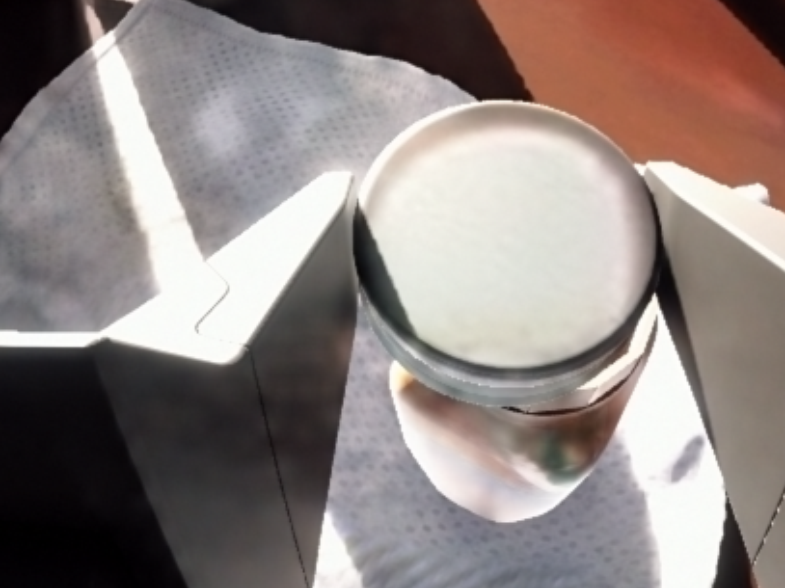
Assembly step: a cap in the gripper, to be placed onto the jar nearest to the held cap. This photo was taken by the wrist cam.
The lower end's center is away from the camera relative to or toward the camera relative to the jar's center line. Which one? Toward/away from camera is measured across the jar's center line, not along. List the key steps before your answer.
Lower end at [502, 266], jar at [548, 285]
Gap along the axis ≈ 8.3 mm
Pushed straight on, it lands at [498, 292]
Its miss has a component of 18.3 px toward the camera
Scale that way ≈ 5.66 px/mm
Offset = 18.3 / 5.66 = 3.2 mm
=> toward
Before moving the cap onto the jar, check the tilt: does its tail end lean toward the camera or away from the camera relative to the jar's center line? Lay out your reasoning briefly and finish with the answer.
If it were straight, the cap would be seen about 30° from end-on
It's seen about 25° from end-on
Its tail end leans 30 - 25 = 5° toward the camera, so its lower end points away from the camera
=> toward
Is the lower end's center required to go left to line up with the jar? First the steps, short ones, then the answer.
Lower end at [502, 266], jar at [548, 285]
Gap along the axis ≈ 8.3 mm
Pushed straight on, it lands at [498, 292]
Its miss has a component of 47.4 px left
Scale that way ≈ 6.43 px/mm
Offset = 47.4 / 6.43 = 7.4 mm
=> no
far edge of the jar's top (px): [567, 193]
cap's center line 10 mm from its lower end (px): [508, 235]
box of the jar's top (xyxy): [434, 191, 658, 393]
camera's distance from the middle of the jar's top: 12.1 cm
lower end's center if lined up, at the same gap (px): [556, 258]
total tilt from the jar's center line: 5 deg
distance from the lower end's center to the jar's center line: 8.1 mm
